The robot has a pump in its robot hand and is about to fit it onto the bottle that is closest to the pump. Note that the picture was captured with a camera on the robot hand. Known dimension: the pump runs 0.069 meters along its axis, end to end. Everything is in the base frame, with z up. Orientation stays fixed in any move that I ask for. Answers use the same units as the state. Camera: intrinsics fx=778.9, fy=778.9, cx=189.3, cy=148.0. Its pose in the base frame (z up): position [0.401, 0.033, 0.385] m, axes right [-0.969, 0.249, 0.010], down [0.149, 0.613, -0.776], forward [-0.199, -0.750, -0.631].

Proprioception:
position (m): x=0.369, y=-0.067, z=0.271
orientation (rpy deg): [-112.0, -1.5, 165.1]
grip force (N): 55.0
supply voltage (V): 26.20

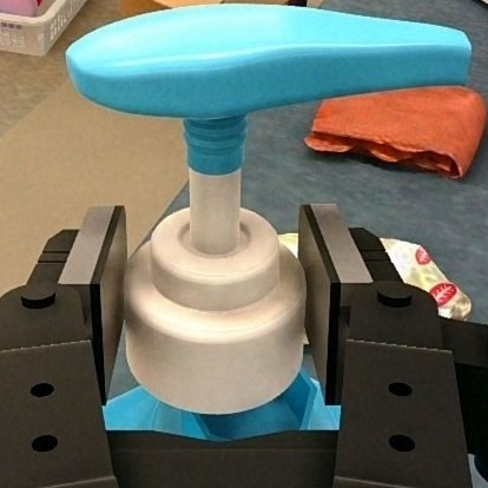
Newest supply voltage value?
26.20 V
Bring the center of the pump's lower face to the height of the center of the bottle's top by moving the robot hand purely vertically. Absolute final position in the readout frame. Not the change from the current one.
x=0.369, y=-0.067, z=0.251
